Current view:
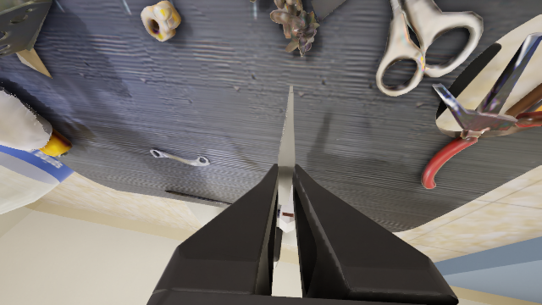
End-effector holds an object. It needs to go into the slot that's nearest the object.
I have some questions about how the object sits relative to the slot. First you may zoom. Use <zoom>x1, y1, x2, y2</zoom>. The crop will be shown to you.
<zoom>240, 150, 340, 250</zoom>
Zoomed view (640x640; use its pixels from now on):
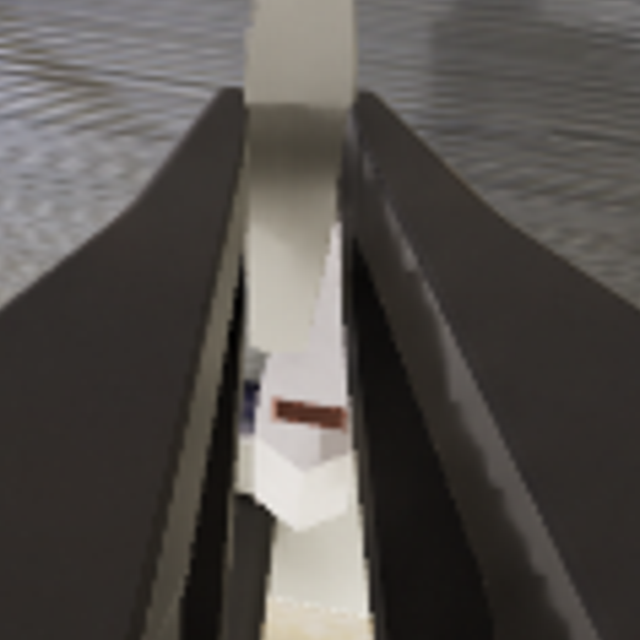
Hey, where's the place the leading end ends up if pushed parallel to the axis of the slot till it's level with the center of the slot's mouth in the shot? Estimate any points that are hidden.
(277, 393)
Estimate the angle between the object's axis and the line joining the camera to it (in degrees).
21 degrees
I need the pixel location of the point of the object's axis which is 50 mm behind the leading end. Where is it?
(291, 172)
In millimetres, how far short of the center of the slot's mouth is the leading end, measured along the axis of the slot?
16.1 mm
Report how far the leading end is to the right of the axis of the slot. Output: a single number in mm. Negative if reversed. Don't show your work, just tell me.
-4.9
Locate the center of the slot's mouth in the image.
(308, 414)
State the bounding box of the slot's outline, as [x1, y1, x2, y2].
[274, 399, 341, 429]
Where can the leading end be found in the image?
(279, 345)
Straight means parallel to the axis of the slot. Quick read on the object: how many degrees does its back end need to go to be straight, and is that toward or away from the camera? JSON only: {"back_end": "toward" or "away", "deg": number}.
{"back_end": "away", "deg": 5}
